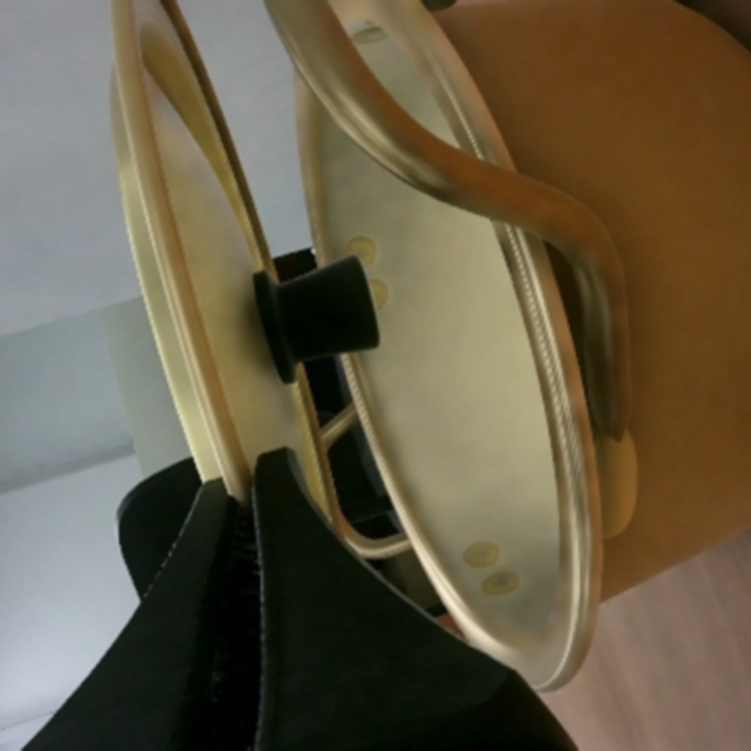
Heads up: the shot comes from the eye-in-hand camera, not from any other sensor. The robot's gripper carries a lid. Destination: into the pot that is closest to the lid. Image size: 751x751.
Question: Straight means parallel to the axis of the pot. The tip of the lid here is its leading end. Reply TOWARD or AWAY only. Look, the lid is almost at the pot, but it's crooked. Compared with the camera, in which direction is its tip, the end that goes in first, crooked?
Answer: TOWARD

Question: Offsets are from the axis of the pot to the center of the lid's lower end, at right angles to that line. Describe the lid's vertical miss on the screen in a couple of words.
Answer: Too far up

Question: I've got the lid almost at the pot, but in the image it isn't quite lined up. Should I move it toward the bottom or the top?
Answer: bottom
